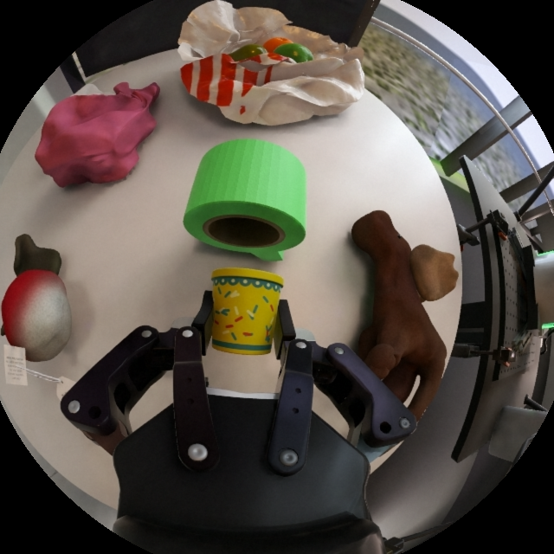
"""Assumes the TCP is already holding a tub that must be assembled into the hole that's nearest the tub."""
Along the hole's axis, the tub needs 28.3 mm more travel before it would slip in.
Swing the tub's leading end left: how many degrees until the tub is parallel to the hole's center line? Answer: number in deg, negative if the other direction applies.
0

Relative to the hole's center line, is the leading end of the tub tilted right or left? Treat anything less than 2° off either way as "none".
none

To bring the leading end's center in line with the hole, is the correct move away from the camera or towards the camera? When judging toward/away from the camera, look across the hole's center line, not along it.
towards

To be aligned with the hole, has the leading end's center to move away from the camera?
no

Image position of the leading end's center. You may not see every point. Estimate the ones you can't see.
[247, 276]

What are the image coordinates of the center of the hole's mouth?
[243, 233]

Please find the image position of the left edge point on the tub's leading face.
[211, 272]

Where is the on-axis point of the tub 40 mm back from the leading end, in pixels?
[241, 339]

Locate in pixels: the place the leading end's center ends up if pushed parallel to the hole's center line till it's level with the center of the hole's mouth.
[252, 236]

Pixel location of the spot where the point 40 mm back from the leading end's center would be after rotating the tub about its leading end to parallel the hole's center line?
[242, 338]
